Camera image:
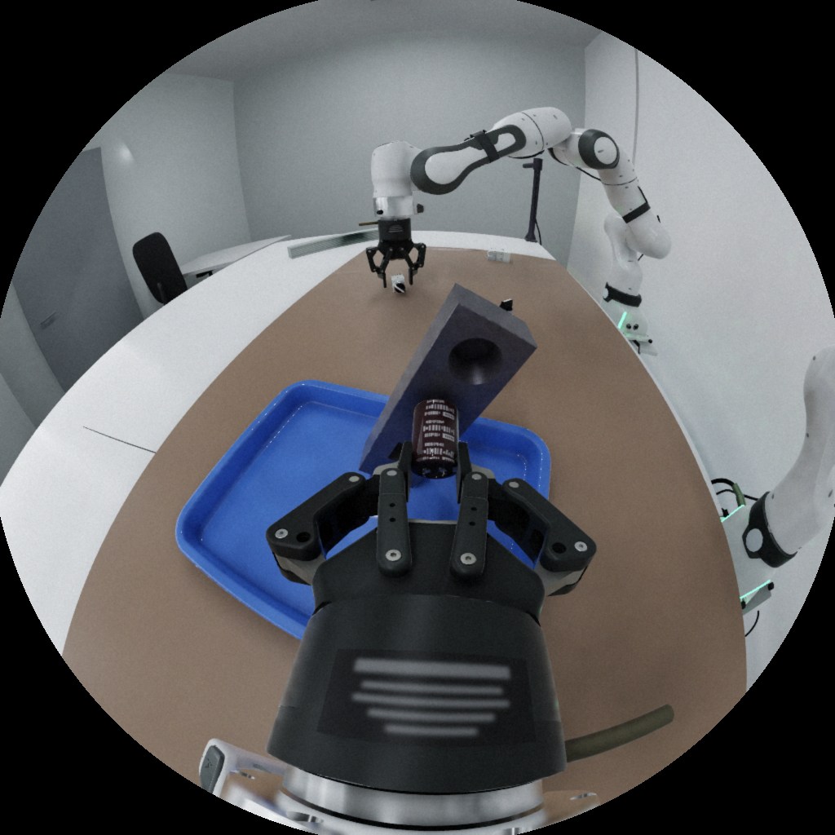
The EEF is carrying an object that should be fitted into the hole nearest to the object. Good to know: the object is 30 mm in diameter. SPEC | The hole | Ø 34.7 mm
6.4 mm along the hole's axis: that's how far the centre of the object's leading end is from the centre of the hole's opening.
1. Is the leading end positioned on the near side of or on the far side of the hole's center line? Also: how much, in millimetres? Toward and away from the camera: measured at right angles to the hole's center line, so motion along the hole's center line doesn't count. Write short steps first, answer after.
Leading end at (436, 411), hole at (435, 415)
Gap along the axis ≈ 6.4 mm
Pushed straight in, it lands at (436, 404)
Its miss has a component of 11.2 px to the near side
Scale that way ≈ 1.03 px/mm
Offset = 11.2 / 1.03 = 10.9 mm
So: 10.9 mm to the near side
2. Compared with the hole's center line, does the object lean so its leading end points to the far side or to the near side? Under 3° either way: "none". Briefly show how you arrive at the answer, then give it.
If it were straight, the object would be seen about 43° from end-on
It's seen about 55° from end-on
Its tail end leans 55 - 43 = 12° to the far side, so its leading end points to the near side
So: near side
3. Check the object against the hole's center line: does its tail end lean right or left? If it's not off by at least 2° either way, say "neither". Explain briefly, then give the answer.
Leading end at (436, 411)
30 mm back along its center line: (434, 450)
If it were straight, that would be at (434, 444)
The difference has a component of 0.7 px right
At about 1.62 px/mm, that's 0.7 / 1.62 = 0.4 mm
Its tail end leans asin(0.4 / 30) = 1° that way, so its leading end points left
So: neither
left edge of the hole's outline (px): (411, 414)
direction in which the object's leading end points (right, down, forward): [0.06, -0.83, 0.55]
